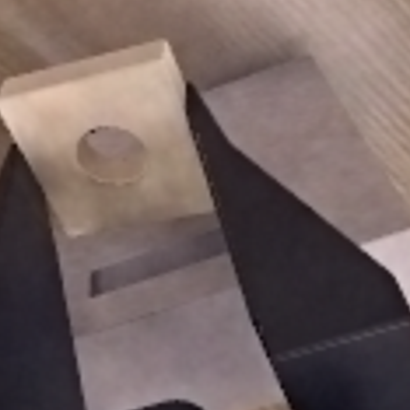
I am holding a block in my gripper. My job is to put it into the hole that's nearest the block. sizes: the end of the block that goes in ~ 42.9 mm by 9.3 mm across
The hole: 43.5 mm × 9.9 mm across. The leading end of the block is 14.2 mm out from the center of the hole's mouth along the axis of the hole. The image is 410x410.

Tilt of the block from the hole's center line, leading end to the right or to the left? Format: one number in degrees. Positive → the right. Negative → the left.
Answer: 0
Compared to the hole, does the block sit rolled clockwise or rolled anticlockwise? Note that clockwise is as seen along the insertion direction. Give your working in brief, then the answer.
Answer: Across its leading end, its midline runs from [71, 225] to [226, 197]
Matched to the hole, that would run from [69, 237] to [225, 185]
So it's rolled about 11° clockwise
Final answer: clockwise
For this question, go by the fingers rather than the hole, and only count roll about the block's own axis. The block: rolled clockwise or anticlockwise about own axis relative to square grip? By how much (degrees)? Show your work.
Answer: Across its leading end, its midline runs from [71, 225] to [226, 197]
Square in the fingers, that would run from [69, 236] to [225, 186]
So it's rolled about 10° clockwise
Final answer: clockwise, 10°
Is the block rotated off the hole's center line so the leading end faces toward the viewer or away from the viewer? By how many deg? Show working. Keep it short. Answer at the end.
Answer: Leading end at [146, 212]
30 mm back along its center line: [103, 121]
If it were straight, that would be at [101, 117]
The difference has a component of 4.2 px toward the viewer
At about 1.94 px/mm, that's 4.2 / 1.94 = 2.2 mm
Its tail end leans asin(2.2 / 30) = 4° that way, so its leading end points away from the viewer
Final answer: away, 4°
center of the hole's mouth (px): [166, 259]
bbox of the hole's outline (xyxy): [89, 220, 249, 298]
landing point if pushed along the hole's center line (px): [166, 253]
